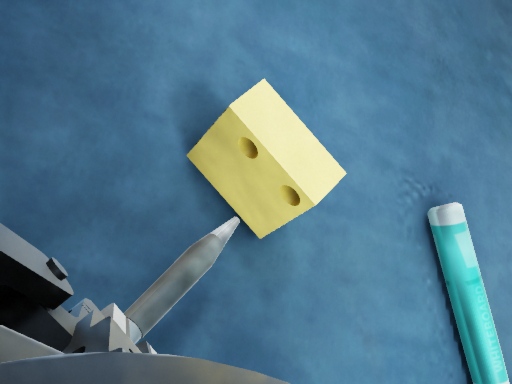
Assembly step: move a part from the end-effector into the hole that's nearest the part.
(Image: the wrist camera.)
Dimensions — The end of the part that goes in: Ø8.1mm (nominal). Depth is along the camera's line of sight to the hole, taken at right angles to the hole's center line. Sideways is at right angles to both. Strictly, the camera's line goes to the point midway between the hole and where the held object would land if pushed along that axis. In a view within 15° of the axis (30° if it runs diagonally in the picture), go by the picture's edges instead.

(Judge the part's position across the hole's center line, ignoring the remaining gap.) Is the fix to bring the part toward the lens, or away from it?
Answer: Toward the lens, 2 mm.

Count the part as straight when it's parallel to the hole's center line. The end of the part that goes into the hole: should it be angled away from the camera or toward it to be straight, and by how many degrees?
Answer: Toward the camera, 6°

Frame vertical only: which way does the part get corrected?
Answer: Toward the bottom

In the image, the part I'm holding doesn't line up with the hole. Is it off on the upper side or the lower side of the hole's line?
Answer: upper

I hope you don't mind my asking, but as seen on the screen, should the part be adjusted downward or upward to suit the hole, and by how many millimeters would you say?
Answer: Downward, 7 mm
